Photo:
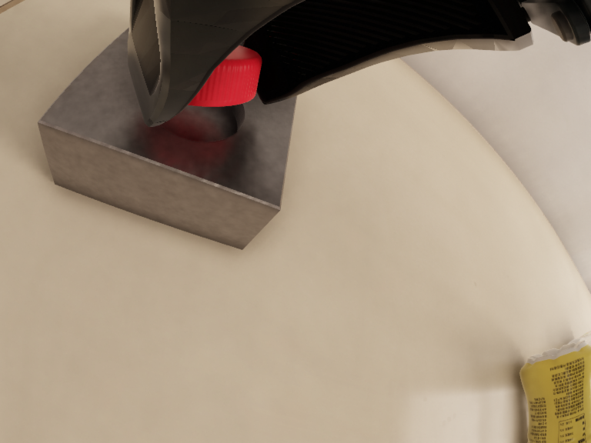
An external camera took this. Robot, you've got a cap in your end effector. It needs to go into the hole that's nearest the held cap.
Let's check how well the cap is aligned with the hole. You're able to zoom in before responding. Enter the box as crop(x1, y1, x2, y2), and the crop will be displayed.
crop(120, 30, 300, 210)
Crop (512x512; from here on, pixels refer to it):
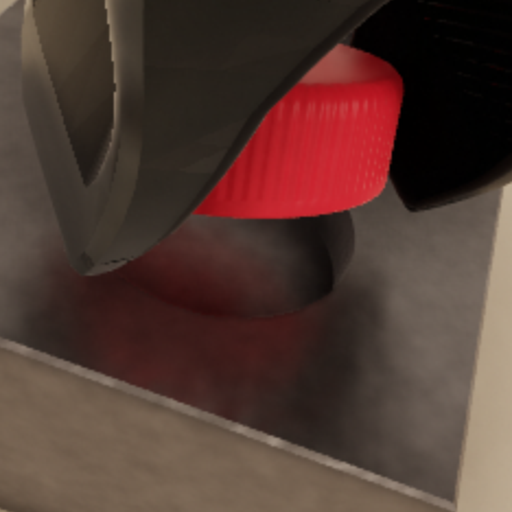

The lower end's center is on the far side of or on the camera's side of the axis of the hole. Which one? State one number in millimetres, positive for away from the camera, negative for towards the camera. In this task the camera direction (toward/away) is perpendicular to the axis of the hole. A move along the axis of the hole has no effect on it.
-1.6

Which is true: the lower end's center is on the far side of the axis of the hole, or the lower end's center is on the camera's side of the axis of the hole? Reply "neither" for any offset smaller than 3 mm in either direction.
neither

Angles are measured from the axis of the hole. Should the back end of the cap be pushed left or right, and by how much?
Right, 13°

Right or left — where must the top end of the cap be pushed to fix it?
It must be pushed to the right.

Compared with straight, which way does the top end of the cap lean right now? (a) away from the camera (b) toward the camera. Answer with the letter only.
a

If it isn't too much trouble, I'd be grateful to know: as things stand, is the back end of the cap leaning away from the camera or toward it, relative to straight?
Away

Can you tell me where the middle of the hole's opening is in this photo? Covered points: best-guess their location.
(221, 208)

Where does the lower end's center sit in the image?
(236, 162)

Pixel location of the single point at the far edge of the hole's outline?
(250, 129)

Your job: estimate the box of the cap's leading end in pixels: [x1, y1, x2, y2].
[85, 121, 385, 219]

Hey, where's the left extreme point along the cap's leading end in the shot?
(90, 152)

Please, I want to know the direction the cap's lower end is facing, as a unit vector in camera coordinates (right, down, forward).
[-0.24, 0.72, 0.65]

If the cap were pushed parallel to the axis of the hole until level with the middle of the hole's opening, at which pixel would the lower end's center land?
(217, 217)

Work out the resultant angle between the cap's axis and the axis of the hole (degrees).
23°
